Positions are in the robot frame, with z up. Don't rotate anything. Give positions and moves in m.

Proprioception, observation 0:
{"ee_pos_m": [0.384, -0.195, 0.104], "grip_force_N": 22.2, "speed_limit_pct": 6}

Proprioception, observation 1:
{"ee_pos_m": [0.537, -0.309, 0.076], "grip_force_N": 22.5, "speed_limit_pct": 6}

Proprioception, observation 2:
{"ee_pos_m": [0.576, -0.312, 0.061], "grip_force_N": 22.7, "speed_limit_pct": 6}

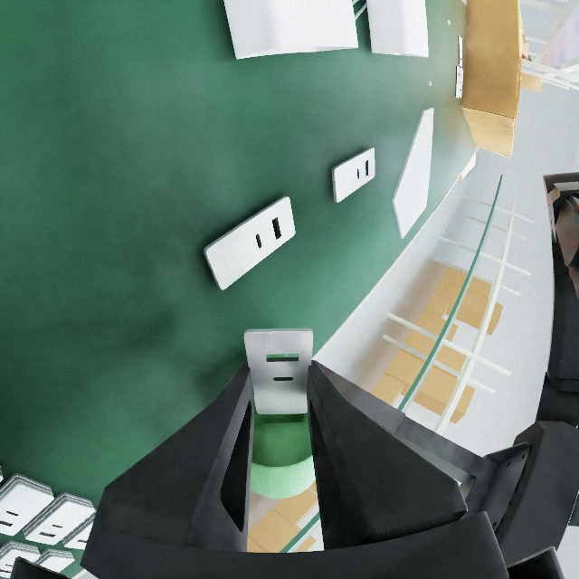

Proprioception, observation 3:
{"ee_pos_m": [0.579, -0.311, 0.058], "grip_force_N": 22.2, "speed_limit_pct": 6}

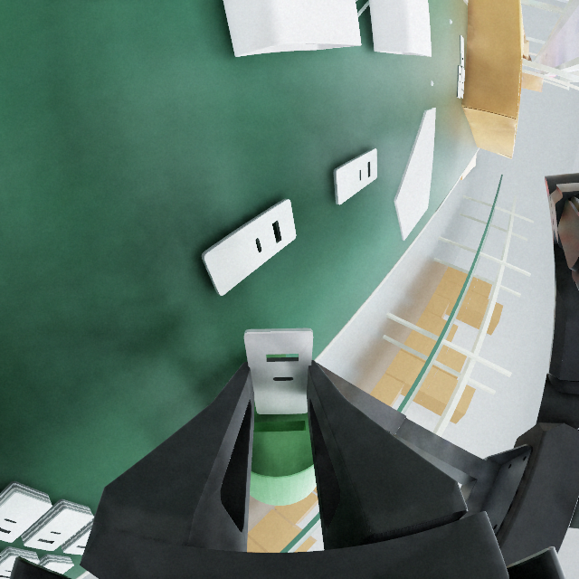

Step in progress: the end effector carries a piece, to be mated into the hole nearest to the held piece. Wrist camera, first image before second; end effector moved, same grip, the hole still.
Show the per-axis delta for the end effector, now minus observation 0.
[0.195, -0.116, -0.046]

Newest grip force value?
22.2 N

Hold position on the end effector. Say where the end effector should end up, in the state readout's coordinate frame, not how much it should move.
[0.579, -0.311, 0.058]
